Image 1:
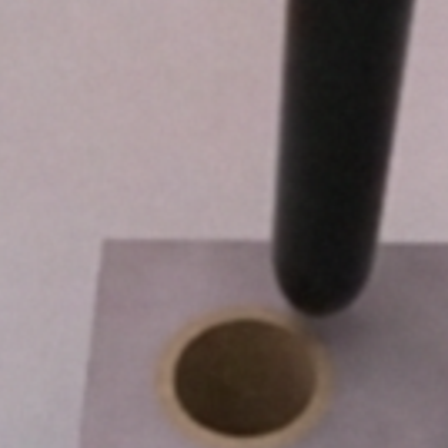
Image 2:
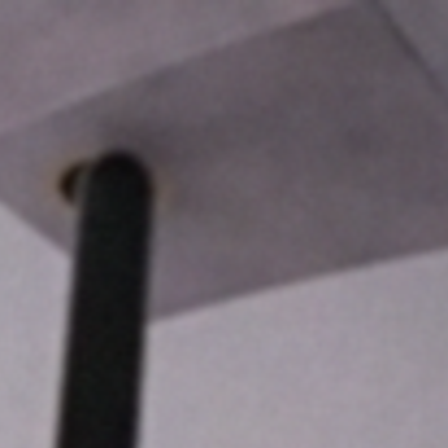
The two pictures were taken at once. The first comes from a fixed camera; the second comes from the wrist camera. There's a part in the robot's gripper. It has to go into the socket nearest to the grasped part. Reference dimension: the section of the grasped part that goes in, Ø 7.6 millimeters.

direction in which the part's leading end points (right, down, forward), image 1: [-0.11, 0.65, 0.76]
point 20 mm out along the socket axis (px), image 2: [97, 331]

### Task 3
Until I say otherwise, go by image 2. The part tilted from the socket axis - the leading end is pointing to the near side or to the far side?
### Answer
far side

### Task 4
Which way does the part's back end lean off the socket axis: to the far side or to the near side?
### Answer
near side
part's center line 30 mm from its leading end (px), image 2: [102, 376]
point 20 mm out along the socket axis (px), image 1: [243, 195]
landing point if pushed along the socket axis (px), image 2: [121, 144]
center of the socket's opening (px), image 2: [109, 188]
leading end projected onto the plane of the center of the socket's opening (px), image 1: [316, 317]

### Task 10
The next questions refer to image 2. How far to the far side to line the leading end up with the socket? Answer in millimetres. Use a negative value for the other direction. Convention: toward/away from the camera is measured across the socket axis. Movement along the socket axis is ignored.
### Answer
7.5

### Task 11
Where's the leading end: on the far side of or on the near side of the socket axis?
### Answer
near side
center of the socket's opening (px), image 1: [245, 376]
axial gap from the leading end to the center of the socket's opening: 1.5 mm
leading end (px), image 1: [317, 305]
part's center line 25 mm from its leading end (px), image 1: [345, 48]
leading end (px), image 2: [120, 154]
